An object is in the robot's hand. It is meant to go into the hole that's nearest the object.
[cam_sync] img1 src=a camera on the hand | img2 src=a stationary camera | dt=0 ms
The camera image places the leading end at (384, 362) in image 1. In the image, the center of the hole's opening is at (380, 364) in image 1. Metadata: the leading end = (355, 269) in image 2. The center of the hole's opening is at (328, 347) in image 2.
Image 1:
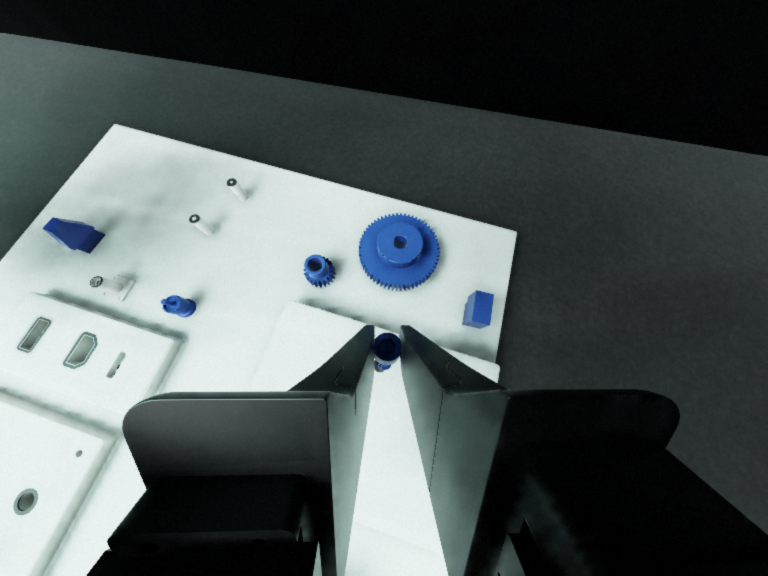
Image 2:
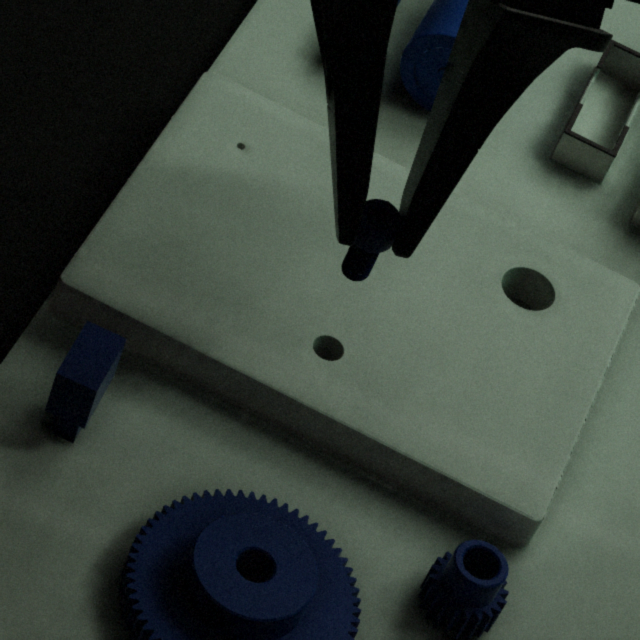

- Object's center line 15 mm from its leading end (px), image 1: (386, 354)
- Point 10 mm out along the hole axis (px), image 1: (380, 365)
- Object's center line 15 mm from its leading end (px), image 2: (368, 242)
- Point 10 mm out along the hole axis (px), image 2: (338, 325)
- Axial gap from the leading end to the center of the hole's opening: 34.9 mm
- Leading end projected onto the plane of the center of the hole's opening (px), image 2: (320, 349)
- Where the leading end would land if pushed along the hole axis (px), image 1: (383, 362)
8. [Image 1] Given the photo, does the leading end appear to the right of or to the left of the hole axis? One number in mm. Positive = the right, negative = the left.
2.3
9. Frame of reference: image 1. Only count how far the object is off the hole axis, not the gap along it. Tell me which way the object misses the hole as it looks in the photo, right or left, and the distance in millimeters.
Right, 2.3 millimeters
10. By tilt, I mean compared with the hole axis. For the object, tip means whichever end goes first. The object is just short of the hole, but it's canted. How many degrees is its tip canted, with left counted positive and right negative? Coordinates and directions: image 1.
+2°
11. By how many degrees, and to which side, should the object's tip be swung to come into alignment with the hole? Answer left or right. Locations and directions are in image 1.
2 degrees, right
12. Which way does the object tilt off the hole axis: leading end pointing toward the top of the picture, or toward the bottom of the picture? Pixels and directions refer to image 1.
Down
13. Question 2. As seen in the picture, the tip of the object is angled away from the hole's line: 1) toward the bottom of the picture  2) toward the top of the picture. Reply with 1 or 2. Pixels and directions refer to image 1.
1
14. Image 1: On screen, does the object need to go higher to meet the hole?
No
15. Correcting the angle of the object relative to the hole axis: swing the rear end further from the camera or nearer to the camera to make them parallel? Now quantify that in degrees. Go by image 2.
13 deg further
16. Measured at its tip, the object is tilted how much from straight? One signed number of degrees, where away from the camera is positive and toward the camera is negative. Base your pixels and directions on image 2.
+13°
